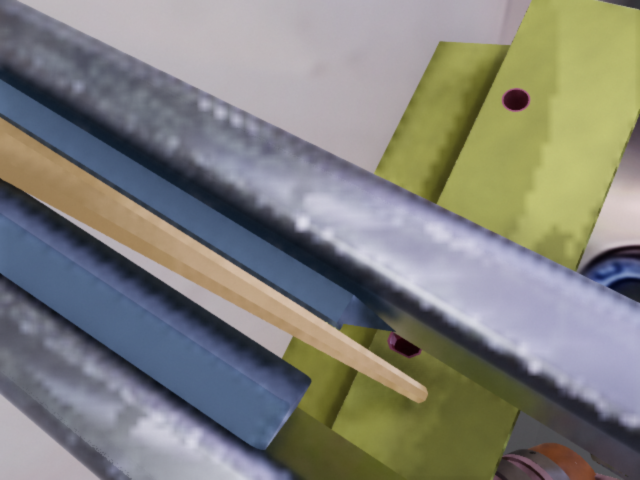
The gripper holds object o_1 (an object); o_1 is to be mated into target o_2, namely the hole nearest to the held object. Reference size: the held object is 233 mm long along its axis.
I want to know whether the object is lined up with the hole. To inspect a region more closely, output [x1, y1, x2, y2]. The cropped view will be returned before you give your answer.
[270, 250, 500, 480]
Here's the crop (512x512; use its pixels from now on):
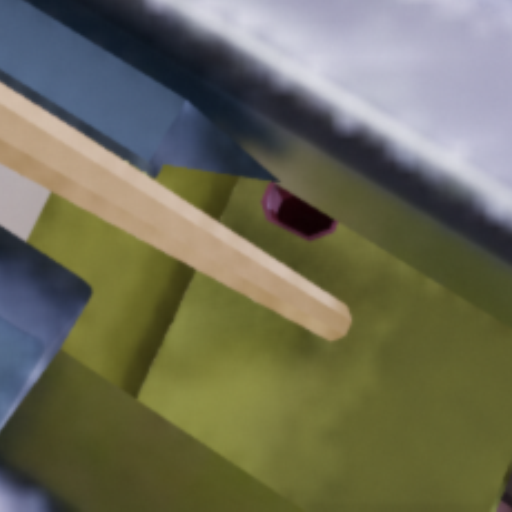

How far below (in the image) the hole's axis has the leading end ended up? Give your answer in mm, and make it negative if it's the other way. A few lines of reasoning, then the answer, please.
Leading end at (329, 318), hole at (303, 201)
Gap along the axis ≈ 2.4 mm
Pushed straight in, it lands at (329, 318)
Its miss has a component of 117.1 px toward the bottom of the picture
Scale that way ≈ 8.91 px/mm
Offset = 117.1 / 8.91 = 13.1 mm
Answer: 13.1

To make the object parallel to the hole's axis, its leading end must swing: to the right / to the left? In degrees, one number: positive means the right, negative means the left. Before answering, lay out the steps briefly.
Leading end at (329, 318)
30 mm back along its center line: (187, 235)
If it were straight, that would be at (322, 321)
The difference has a component of 135.0 px to the left
At about 11.17 px/mm, that's 135.0 / 11.17 = 12.1 mm
Its rear end leans asin(12.1 / 30) = 24° that way, so its leading end points to the right
Answer: -24

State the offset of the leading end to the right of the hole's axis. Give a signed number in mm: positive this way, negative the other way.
2.3

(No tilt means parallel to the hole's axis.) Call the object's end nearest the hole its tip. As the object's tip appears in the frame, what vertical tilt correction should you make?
Tip tilted up

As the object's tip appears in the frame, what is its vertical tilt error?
Tip tilted down

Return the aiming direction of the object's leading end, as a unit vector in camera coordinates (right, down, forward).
[0.58, 0.47, 0.67]

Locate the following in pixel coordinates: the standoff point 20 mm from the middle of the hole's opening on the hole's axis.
(295, 183)

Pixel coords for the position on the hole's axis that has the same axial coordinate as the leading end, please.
(302, 199)
